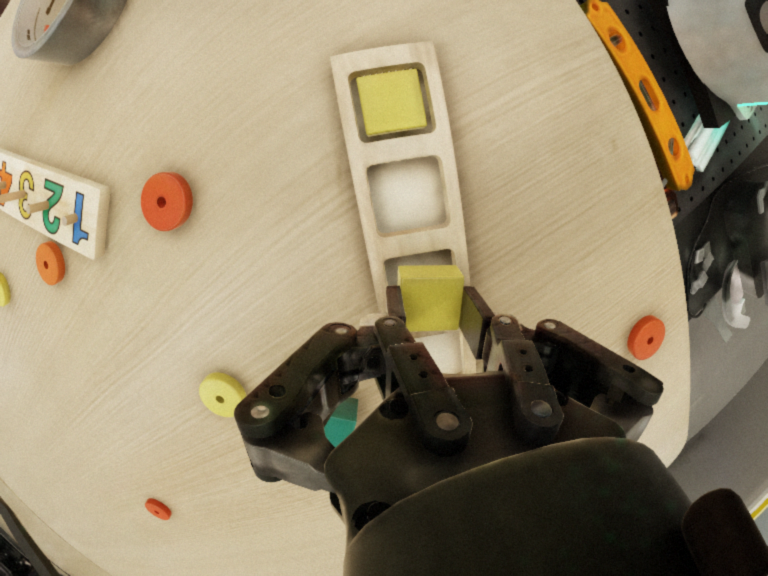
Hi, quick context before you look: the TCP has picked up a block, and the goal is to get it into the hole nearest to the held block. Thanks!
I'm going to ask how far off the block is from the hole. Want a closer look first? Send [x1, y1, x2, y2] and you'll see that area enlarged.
[370, 200, 520, 350]
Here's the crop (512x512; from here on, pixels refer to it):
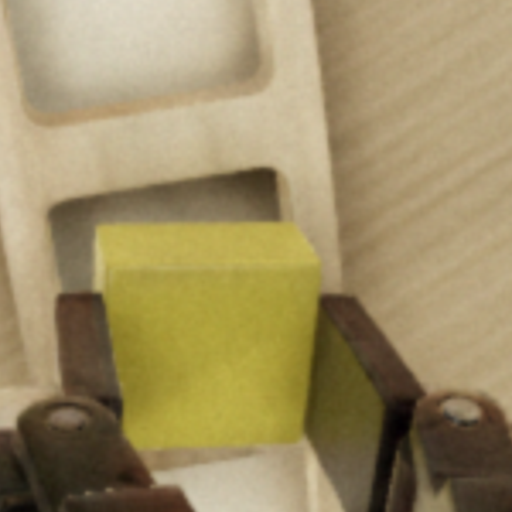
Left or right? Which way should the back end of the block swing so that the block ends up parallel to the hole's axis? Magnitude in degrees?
Left, 1°
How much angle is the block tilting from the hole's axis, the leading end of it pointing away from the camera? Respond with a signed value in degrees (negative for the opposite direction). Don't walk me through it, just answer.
-4
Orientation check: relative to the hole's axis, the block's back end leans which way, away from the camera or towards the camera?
Away
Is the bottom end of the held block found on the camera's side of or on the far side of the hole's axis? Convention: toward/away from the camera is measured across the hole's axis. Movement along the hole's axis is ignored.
Far side
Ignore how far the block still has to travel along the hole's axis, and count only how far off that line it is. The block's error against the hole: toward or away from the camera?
Away
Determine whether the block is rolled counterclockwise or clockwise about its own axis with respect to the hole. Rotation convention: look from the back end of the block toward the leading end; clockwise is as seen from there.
Clockwise
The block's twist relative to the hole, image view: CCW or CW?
CW
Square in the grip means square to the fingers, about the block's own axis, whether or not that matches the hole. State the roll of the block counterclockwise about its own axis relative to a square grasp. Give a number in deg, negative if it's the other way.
1
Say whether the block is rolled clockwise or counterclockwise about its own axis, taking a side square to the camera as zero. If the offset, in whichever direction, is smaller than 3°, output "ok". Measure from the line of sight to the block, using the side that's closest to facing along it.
Clockwise
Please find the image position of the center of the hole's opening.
(181, 298)
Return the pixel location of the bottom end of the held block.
(191, 312)
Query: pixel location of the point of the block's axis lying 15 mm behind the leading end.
(208, 354)
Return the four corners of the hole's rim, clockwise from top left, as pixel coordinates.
(41, 203), (287, 163), (309, 385), (81, 424)
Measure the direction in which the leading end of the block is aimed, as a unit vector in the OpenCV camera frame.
[-0.05, -0.41, 0.91]
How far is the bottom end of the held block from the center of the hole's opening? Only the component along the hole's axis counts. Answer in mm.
4.9 mm
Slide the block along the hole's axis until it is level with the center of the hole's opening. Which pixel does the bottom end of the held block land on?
(188, 301)
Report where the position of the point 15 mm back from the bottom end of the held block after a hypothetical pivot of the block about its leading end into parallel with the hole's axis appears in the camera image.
(204, 349)
